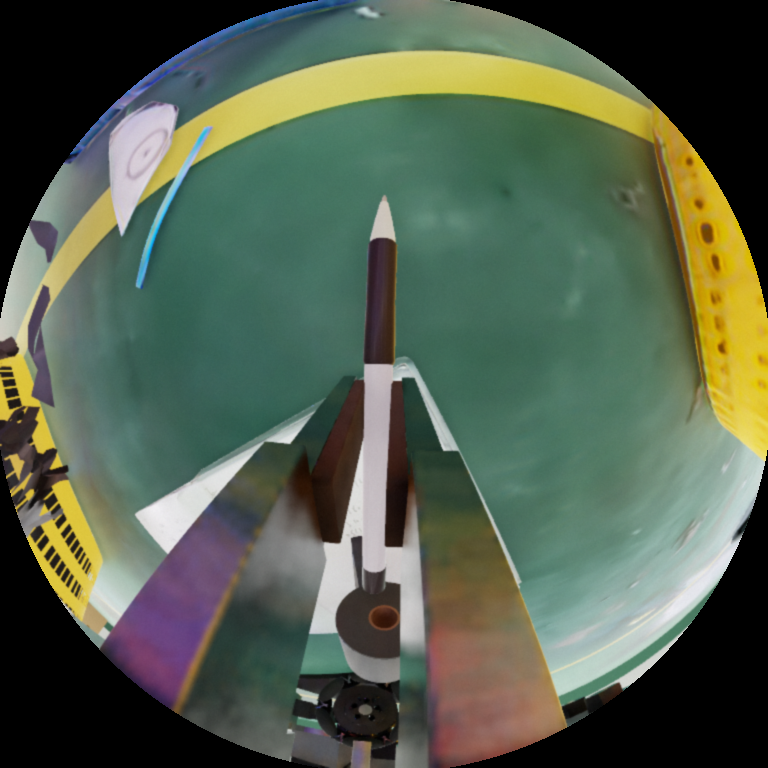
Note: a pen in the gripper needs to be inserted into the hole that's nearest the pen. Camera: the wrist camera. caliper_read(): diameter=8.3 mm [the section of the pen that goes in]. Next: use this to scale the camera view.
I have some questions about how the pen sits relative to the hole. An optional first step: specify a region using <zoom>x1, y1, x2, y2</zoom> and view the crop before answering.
<zoom>270, 520, 420, 670</zoom>
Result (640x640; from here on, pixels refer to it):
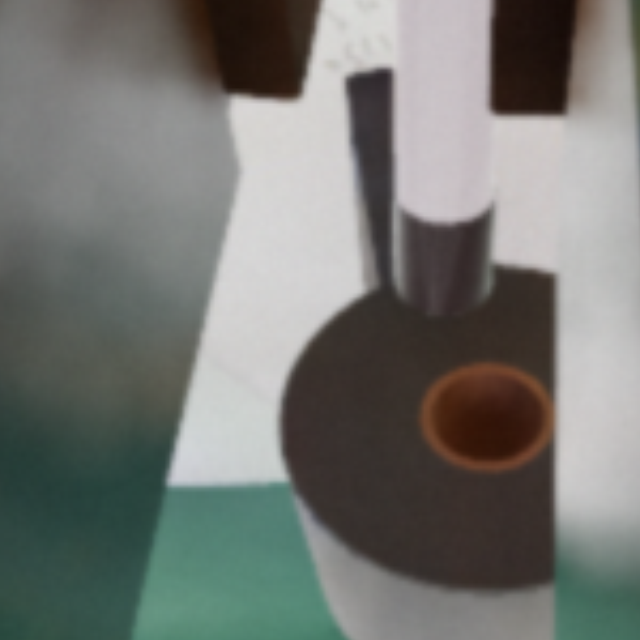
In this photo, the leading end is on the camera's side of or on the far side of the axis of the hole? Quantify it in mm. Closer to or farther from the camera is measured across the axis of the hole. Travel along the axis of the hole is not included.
Camera's side, 0.4 mm
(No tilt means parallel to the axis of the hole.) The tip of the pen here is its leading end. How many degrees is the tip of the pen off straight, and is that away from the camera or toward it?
13.1°, toward the camera
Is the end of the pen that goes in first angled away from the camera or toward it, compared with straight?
toward
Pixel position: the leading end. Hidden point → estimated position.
[443, 290]
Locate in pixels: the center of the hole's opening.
[487, 416]
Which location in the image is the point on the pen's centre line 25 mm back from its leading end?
[447, 69]
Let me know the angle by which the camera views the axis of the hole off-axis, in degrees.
25.7°
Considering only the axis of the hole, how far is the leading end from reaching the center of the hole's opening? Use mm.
27.9 mm
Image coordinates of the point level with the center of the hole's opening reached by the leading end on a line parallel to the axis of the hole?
[445, 418]
